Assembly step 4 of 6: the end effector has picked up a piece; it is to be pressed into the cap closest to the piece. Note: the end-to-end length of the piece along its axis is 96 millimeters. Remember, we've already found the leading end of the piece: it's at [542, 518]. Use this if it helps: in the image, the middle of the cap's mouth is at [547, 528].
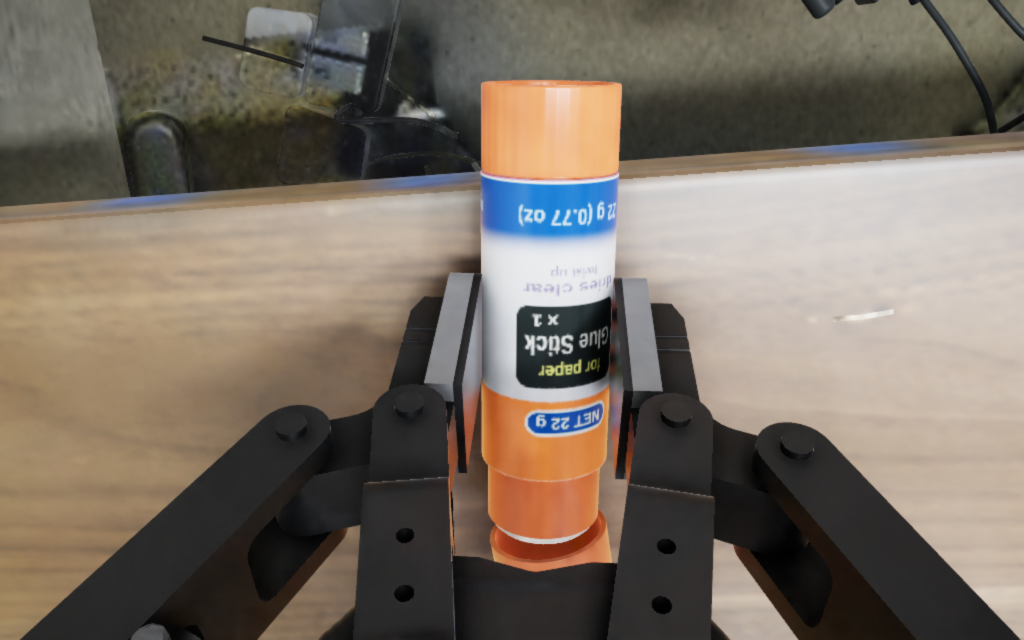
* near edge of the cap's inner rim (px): [552, 558]
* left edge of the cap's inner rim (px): [494, 537]
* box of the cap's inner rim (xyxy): [494, 500, 600, 559]
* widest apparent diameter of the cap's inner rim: 108 px
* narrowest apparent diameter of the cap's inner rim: 57 px
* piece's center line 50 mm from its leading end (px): [546, 308]
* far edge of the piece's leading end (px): [538, 493]
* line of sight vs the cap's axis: 59.1°
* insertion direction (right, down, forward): [0.16, 0.94, 0.29]
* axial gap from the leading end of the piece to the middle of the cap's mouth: 5 mm
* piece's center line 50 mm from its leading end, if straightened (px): [507, 310]
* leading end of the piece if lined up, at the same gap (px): [544, 509]
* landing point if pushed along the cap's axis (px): [545, 537]

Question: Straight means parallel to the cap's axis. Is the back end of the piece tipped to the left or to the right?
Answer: right

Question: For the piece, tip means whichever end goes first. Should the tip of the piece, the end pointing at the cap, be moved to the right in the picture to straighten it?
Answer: Yes

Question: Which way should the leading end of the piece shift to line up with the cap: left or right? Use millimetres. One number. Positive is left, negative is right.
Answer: -1

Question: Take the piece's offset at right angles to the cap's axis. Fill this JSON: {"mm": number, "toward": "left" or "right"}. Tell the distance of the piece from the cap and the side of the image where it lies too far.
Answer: {"mm": 1, "toward": "left"}

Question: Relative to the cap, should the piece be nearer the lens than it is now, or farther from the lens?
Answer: Farther

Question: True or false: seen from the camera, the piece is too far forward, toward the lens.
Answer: True

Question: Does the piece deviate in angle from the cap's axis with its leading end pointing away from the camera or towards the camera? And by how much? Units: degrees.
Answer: away, 1.0°
